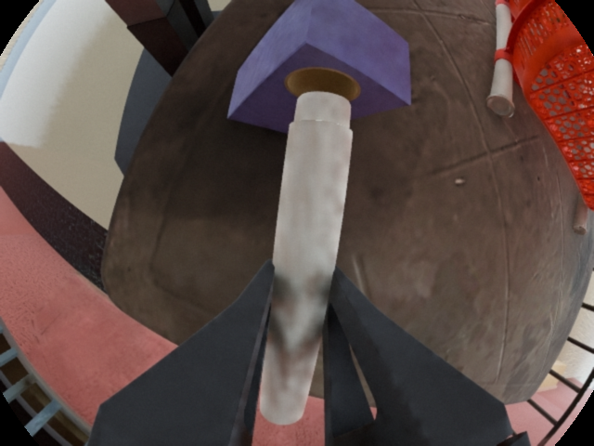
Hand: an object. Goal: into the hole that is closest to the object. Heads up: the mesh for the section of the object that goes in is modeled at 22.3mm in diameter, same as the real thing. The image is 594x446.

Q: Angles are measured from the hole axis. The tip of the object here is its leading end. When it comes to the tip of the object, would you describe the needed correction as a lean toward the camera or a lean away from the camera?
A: Away
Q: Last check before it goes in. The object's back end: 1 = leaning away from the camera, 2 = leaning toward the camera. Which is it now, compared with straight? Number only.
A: 1
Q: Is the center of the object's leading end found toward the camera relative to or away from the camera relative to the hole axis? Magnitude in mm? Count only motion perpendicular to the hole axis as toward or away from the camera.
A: toward, 8.9 mm
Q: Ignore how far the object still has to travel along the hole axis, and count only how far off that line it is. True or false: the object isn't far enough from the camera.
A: True
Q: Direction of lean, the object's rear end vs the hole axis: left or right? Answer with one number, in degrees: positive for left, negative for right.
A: 0
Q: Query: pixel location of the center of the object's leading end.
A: [324, 101]
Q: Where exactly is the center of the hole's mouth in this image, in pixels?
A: [322, 87]
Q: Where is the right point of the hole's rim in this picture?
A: [356, 93]
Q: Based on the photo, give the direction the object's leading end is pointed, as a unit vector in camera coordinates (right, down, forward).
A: [0.12, -0.98, -0.17]
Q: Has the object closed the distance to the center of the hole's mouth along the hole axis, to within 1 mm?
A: no
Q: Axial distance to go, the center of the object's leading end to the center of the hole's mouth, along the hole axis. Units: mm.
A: 10.5 mm
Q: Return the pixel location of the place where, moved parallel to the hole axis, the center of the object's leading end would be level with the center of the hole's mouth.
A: [327, 77]
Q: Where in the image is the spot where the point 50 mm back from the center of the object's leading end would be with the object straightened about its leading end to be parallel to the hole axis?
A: [305, 242]
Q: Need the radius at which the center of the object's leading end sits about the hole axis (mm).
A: 9.0 mm
